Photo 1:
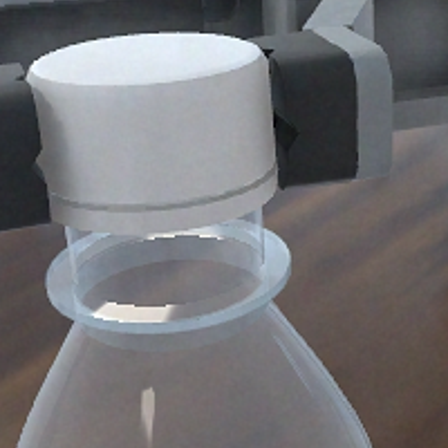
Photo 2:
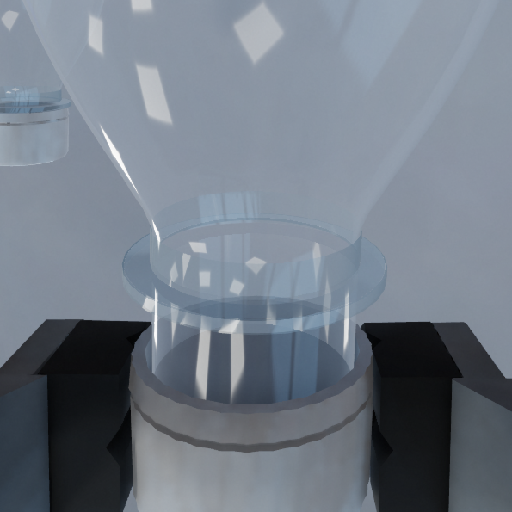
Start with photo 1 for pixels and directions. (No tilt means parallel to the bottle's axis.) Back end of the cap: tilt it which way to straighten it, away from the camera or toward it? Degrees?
Toward the camera, 4°
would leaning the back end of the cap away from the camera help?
no
